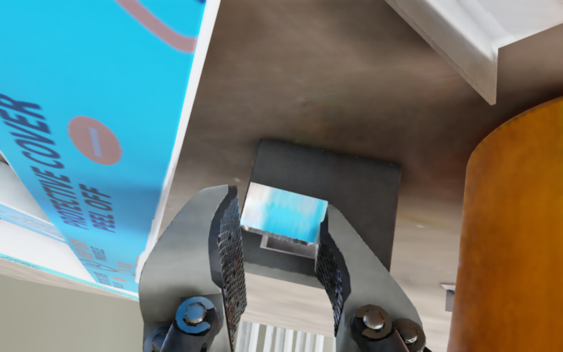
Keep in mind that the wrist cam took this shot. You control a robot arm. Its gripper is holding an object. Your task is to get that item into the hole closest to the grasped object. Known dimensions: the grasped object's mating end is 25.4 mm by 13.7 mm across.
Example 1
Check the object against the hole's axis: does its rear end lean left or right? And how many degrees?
2° right

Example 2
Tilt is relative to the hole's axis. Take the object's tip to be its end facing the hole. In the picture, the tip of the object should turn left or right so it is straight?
right

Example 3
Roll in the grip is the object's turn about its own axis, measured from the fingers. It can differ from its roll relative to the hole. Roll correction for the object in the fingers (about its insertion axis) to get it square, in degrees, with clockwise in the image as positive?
-16°

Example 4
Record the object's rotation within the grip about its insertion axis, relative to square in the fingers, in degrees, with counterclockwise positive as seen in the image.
-16°

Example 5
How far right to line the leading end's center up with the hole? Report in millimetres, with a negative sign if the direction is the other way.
7.2

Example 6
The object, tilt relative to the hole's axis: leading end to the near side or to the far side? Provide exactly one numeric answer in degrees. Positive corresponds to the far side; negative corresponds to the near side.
12

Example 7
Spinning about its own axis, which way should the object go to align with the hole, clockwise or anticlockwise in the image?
It should go anticlockwise.

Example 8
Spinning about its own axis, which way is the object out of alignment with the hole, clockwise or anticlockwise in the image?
It's out clockwise.

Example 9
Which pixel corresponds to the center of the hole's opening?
[299, 235]

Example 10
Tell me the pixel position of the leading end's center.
[281, 220]

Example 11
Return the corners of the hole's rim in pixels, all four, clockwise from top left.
[271, 211], [334, 224], [328, 260], [262, 246]

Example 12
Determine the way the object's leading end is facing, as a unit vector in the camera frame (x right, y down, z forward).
[-0.01, 0.19, 0.98]

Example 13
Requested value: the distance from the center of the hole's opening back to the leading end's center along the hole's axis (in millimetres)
17.2

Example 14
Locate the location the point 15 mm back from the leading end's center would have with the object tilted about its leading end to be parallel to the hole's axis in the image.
[282, 206]

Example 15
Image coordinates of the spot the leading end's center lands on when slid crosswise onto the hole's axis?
[301, 222]

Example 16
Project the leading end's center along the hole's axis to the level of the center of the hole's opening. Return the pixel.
[281, 233]

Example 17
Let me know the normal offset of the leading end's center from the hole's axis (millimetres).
7.2
